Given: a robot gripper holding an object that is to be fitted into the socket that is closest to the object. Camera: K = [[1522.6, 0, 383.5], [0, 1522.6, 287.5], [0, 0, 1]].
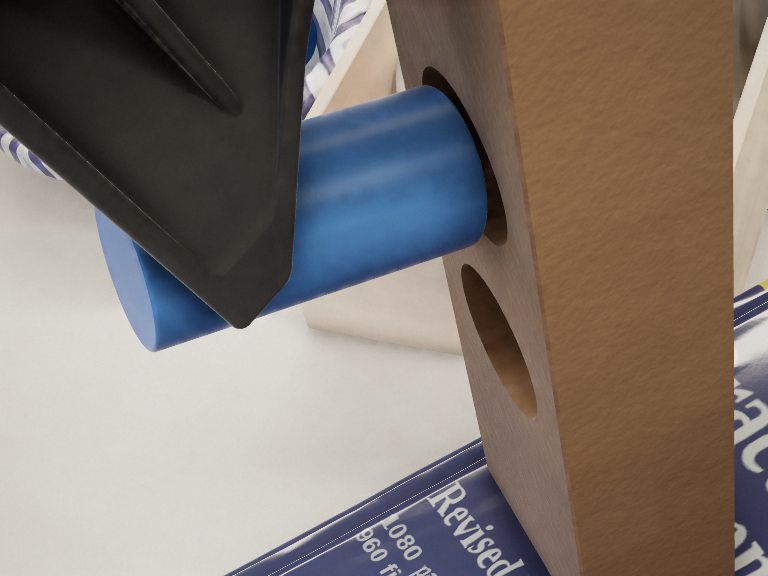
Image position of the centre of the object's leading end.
(447, 166)
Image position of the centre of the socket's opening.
(463, 157)
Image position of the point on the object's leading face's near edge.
(479, 153)
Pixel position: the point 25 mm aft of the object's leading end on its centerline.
(317, 206)
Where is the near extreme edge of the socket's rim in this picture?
(484, 148)
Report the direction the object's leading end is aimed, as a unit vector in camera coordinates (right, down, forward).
[0.89, -0.30, 0.33]
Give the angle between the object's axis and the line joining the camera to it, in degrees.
66.9
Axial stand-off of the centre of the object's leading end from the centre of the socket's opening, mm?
3.3 mm
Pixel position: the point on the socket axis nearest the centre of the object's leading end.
(446, 164)
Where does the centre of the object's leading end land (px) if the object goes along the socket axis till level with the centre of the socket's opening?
(464, 158)
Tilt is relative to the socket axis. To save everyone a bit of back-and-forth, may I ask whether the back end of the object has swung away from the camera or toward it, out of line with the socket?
Toward
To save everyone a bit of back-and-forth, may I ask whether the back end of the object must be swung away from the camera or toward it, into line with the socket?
Away
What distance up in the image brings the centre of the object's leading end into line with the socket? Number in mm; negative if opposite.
0.2
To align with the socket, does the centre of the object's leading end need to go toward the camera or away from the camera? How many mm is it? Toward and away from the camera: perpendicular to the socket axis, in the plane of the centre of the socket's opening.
0.1 mm toward
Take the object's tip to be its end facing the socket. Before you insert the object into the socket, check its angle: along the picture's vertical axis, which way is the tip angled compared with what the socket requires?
Down
